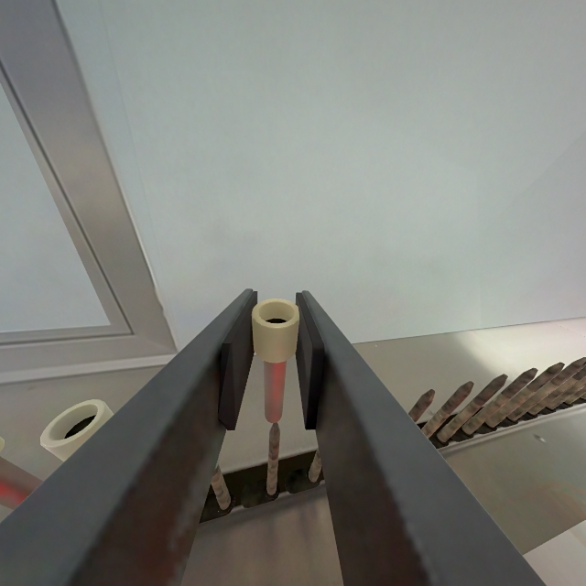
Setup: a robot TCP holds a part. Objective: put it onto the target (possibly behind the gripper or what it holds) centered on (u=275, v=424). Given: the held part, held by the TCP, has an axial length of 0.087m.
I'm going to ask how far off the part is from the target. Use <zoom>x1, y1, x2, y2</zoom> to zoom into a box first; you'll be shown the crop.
<zoom>220, 360, 320, 460</zoom>
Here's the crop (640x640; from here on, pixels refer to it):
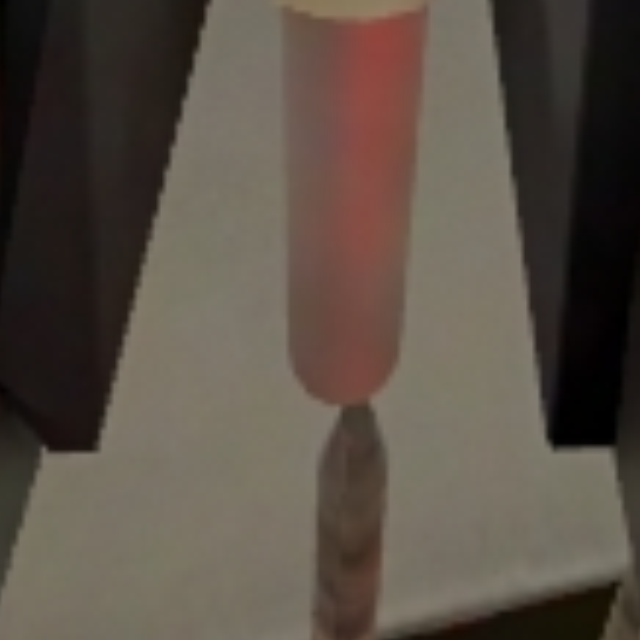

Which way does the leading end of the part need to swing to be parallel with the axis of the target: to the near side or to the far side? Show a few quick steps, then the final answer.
Leading end at (345, 340)
50 mm back along its center line: (354, 36)
If it were straight, that would be at (359, 23)
The difference has a component of 13.2 px to the near side
At about 9.97 px/mm, that's 13.2 / 9.97 = 1.3 mm
Its top leans asin(1.3 / 50) = 1° that way, so its leading end points to the far side
Answer: Near side

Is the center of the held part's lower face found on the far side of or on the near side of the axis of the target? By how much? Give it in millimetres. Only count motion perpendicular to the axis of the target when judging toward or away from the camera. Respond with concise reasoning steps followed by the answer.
Leading end at (345, 340), target at (356, 415)
Gap along the axis ≈ 22.3 mm
Pushed straight on, it lands at (340, 444)
Its miss has a component of 29.5 px to the near side
Scale that way ≈ 9.86 px/mm
Offset = 29.5 / 9.86 = 3.0 mm
Answer: Near side, 3.0 mm
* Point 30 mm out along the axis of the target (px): (365, 271)
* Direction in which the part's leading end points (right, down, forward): [-0.07, 0.86, 0.50]
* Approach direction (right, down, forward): [-0.08, 0.88, 0.48]
